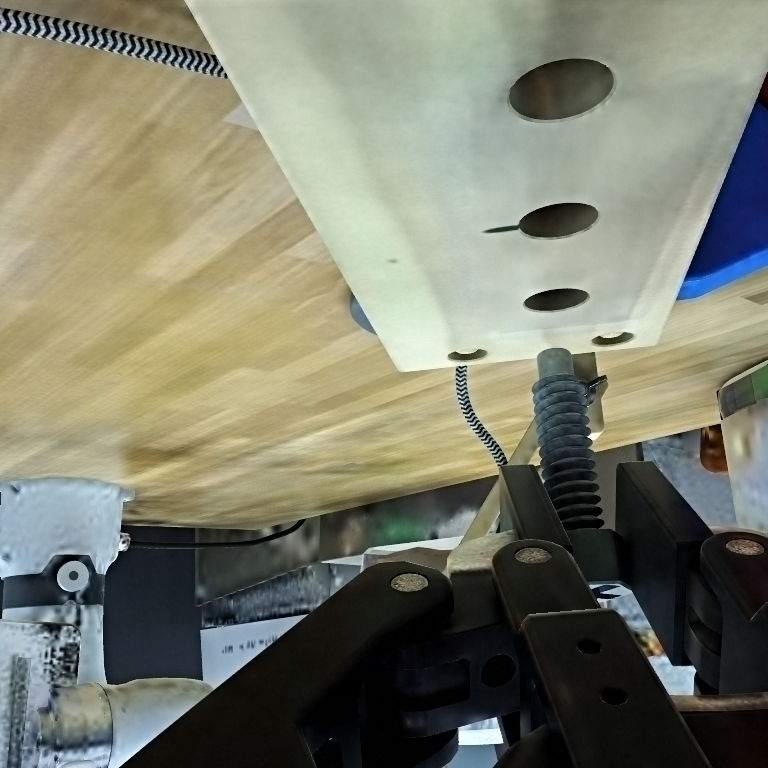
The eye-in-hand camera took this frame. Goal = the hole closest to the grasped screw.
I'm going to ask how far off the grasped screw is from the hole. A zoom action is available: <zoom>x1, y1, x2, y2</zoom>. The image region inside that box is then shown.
<zoom>290, 150, 640, 500</zoom>
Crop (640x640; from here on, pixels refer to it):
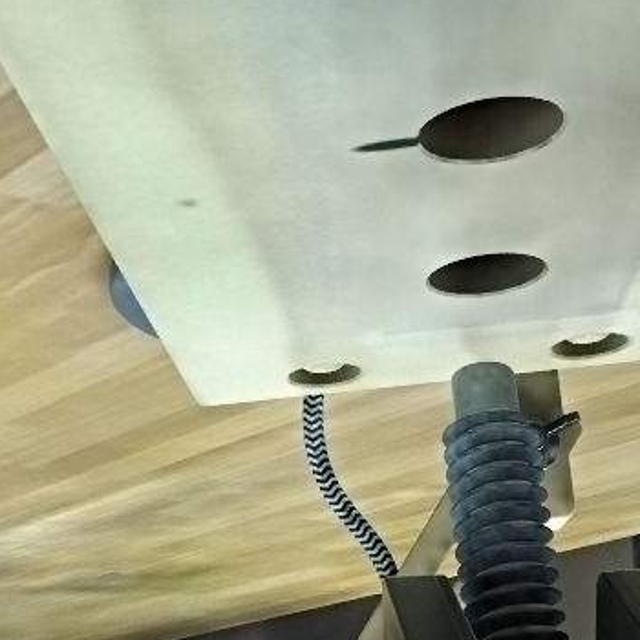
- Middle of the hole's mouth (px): (486, 275)
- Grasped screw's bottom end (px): (481, 374)
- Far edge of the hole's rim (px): (488, 295)
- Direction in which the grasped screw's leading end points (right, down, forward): [-0.03, -0.90, 0.43]
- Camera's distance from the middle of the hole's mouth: 19.9 cm
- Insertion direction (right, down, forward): [-0.06, -0.96, 0.28]
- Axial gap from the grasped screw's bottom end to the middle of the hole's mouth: 13 mm
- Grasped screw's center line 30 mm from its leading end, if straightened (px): (510, 626)
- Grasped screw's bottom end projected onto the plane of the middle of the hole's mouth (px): (469, 268)

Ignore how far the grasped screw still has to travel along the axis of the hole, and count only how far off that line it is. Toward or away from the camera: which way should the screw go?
Away from the camera

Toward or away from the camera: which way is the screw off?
Toward the camera

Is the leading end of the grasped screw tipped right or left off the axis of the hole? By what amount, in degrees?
Left, 1 deg

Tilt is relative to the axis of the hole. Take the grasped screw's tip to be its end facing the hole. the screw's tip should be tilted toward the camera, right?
yes

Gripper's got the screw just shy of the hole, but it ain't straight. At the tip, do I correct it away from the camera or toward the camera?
Toward
